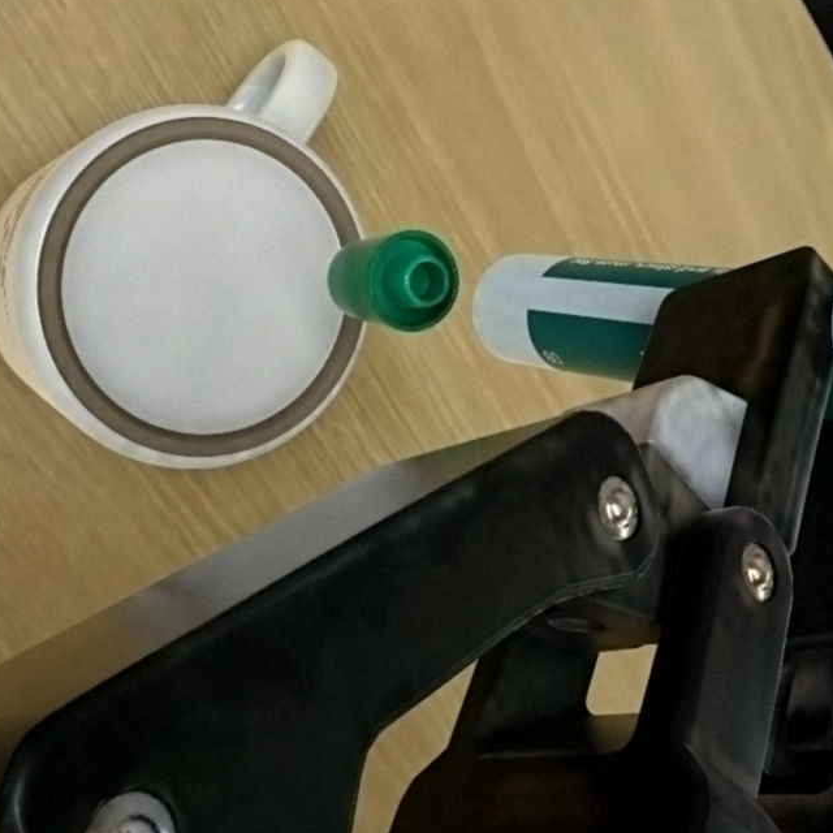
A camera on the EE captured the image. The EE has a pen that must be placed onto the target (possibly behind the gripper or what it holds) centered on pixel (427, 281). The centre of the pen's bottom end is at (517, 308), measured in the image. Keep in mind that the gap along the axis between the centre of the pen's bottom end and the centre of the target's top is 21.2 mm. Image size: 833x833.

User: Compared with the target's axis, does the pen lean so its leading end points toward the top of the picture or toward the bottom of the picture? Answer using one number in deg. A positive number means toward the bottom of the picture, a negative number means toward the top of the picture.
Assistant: -2
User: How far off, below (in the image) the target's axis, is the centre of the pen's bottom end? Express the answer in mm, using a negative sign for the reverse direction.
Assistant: +4
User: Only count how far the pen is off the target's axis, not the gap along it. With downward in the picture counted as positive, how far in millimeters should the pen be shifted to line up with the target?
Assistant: -4 mm
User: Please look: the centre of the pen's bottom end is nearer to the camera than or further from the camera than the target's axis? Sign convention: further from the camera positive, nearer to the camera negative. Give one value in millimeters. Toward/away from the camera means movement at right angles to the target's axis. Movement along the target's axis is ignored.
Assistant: +6
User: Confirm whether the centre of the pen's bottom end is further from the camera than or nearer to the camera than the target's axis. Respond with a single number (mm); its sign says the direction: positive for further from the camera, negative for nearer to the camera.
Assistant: +6
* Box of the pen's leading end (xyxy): [470, 253, 563, 361]
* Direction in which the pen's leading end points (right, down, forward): [-0.47, -0.05, 0.88]
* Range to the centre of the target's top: 22.8 cm
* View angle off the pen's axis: 31°
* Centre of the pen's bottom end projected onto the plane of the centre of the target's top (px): (456, 304)
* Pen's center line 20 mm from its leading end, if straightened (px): (586, 312)
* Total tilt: 2°
